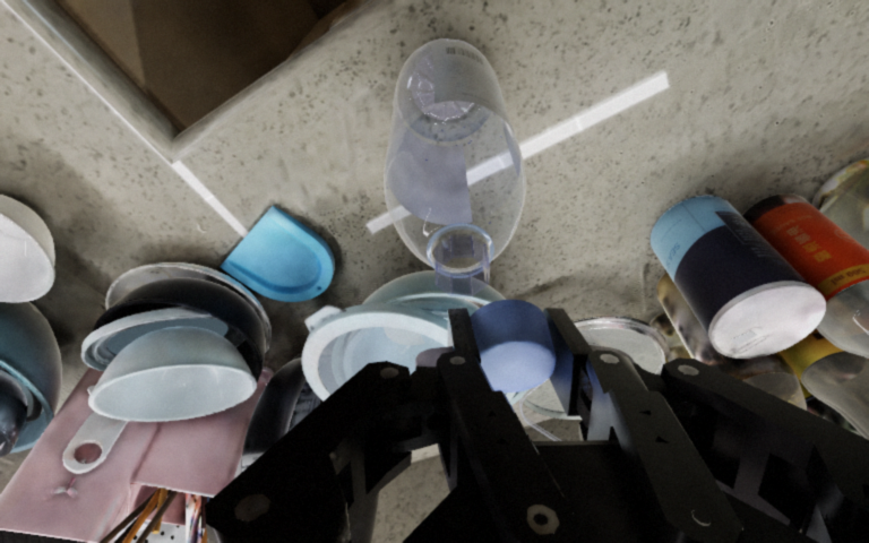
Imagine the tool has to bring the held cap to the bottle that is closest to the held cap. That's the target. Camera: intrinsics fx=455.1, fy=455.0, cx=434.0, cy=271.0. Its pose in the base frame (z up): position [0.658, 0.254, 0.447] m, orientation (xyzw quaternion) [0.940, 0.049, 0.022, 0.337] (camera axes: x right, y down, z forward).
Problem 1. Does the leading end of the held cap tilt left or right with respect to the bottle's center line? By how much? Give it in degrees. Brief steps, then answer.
Leading end at [505, 328]
10 mm back along its center line: [509, 349]
If it were straight, that would be at [509, 348]
The difference has a component of 0.0 px right
At about 2.86 px/mm, that's 0.0 / 2.86 = 0.0 mm
Its tail end leans asin(0.0 / 10) = 0° that way
Final answer: 0 deg
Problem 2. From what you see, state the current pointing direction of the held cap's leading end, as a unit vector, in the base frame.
[-0.01, 0.02, -1.00]
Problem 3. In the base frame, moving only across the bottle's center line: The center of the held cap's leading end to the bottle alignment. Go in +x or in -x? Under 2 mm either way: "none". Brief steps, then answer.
Move right ≈ -14.3 mm, along [0.96, 0.27, 0.00]
Move away from the camera ≈ -0.8 mm, along [0.27, -0.96, 0.00]
x: -14.3 × 0.96 + -0.8 × 0.27 = -13.9 mm
Final answer: -x
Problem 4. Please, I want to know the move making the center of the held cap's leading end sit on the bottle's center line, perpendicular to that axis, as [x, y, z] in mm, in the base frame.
[-14.0, -3.1, 0.0]
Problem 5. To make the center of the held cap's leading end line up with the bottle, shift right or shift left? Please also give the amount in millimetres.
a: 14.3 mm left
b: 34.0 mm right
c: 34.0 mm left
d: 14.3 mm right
a
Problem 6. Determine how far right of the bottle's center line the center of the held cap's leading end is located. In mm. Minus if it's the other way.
14.3
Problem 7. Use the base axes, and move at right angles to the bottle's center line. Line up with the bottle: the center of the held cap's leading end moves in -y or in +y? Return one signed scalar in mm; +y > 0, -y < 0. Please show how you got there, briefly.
Move right ≈ -14.3 mm, along [0.96, 0.27, 0.00]
Move away from the camera ≈ -0.8 mm, along [0.27, -0.96, 0.00]
y: -14.3 × 0.27 + -0.8 × -0.96 = -3.1 mm
Final answer: -3.1
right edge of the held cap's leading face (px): [547, 323]
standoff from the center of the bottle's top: 31.5 mm
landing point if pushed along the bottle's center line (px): [496, 273]
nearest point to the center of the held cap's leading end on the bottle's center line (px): [467, 331]
